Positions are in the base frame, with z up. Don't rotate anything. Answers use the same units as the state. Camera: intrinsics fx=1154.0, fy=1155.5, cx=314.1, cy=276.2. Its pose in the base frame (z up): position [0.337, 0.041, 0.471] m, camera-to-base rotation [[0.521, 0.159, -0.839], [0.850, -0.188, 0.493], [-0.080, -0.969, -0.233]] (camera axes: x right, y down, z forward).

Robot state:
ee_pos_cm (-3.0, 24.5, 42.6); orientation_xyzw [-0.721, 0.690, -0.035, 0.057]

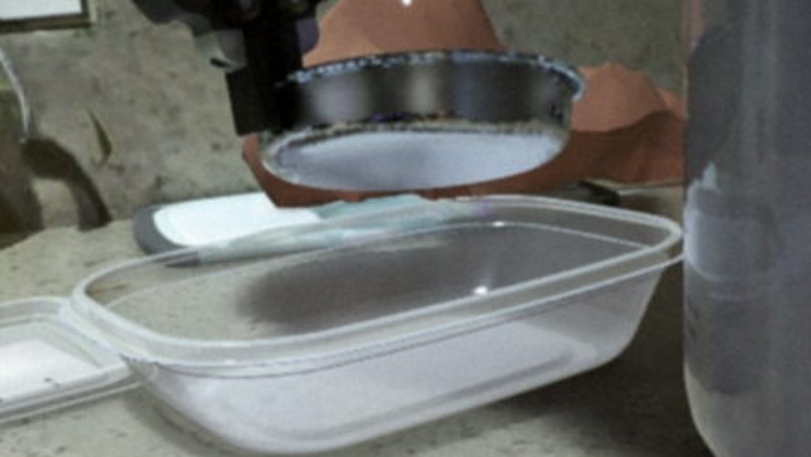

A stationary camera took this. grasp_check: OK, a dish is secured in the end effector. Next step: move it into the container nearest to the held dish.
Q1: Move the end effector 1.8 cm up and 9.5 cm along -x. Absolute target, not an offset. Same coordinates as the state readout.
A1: (-12.5, 24.5, 44.4)
